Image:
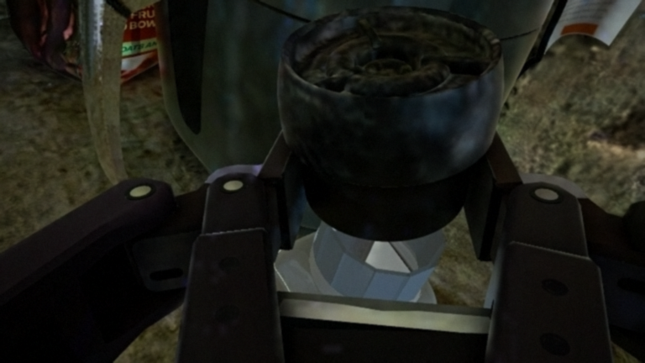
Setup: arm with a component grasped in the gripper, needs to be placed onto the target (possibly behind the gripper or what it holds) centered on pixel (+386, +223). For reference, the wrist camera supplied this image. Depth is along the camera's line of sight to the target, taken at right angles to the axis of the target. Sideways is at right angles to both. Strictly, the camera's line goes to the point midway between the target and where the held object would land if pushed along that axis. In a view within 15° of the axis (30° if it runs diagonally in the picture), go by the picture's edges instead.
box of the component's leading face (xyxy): [304, 136, 466, 244]
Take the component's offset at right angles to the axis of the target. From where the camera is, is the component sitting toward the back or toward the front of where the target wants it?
front
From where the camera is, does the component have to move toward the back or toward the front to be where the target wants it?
back
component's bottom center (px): (383, 182)
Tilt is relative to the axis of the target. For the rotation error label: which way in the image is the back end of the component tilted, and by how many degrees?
Left, 14.9°
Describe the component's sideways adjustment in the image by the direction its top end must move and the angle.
Right, 14.9°
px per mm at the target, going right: 3.1
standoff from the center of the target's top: 19 mm
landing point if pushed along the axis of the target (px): (365, 223)
